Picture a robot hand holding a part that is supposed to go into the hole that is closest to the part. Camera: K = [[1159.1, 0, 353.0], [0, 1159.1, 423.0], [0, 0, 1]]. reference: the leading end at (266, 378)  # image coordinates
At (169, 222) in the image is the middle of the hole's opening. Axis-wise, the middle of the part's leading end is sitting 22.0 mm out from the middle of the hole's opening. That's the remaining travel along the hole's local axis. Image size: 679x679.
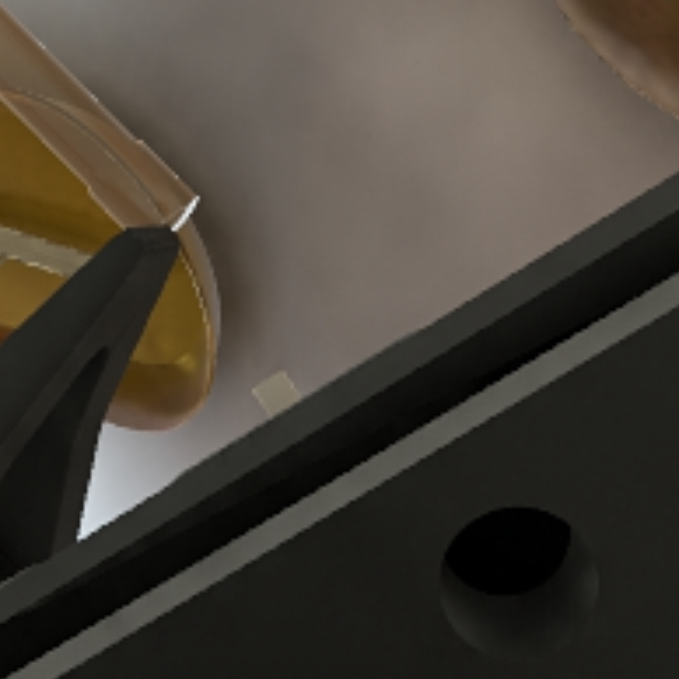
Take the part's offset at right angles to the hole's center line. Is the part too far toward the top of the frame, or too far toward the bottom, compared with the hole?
Too far toward the bottom

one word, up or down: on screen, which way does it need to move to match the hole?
up

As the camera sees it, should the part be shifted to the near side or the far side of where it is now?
the far side

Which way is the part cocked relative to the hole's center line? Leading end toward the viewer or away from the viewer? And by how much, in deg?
4° toward

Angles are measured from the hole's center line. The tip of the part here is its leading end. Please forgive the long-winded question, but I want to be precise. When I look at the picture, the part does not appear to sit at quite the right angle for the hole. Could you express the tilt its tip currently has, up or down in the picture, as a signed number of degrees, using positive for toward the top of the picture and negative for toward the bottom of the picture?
+16°

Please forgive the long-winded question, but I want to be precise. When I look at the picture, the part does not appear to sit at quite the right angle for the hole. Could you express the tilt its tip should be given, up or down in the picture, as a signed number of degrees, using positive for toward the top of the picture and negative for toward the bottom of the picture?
-16°

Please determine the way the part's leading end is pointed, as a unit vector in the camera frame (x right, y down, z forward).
[-0.52, -0.85, -0.09]

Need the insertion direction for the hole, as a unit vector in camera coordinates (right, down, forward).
[-0.73, -0.68, -0.02]

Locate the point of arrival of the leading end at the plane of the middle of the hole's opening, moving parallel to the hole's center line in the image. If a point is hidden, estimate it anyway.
(123, 245)

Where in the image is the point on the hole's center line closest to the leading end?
(303, 345)
